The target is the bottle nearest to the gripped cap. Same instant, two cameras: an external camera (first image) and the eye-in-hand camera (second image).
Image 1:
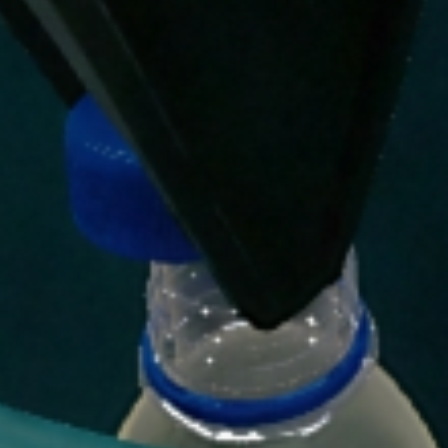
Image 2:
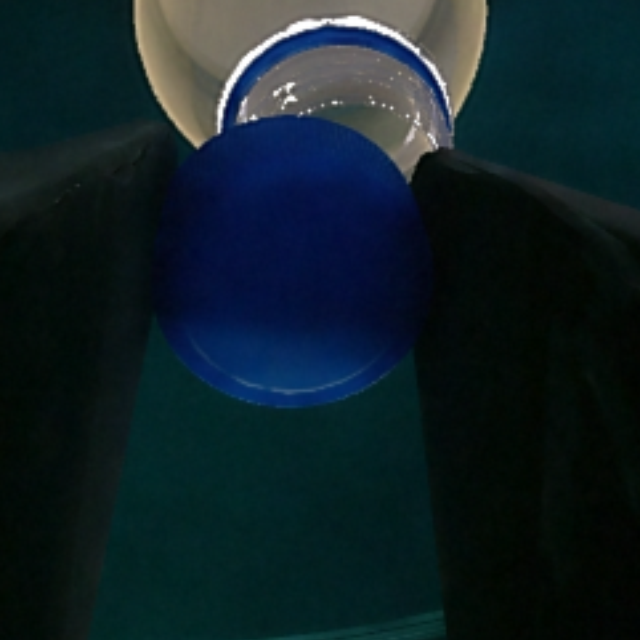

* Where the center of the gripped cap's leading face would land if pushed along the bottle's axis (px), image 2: x=284, y=210
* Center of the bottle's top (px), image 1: x=247, y=251
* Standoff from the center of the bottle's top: 6 mm
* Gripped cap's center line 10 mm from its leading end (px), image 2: x=291, y=282
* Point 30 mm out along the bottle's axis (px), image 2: x=387, y=354
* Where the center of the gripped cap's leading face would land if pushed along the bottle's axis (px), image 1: x=196, y=234
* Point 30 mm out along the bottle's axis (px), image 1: x=216, y=31
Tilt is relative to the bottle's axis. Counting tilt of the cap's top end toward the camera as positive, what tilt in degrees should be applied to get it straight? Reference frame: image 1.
3.1°
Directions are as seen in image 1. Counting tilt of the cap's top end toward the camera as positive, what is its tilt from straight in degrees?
-3.1°
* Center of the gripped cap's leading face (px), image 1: x=191, y=197
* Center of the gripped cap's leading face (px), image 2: x=287, y=236
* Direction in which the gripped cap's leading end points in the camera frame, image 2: [0.01, -0.36, 0.93]
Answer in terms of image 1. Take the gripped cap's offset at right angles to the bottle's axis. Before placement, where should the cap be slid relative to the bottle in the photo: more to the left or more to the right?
It should be slid more to the right.
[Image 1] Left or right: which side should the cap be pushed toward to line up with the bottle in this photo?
right
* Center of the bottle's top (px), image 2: x=348, y=187
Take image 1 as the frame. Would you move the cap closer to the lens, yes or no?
Yes
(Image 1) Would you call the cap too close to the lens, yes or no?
No
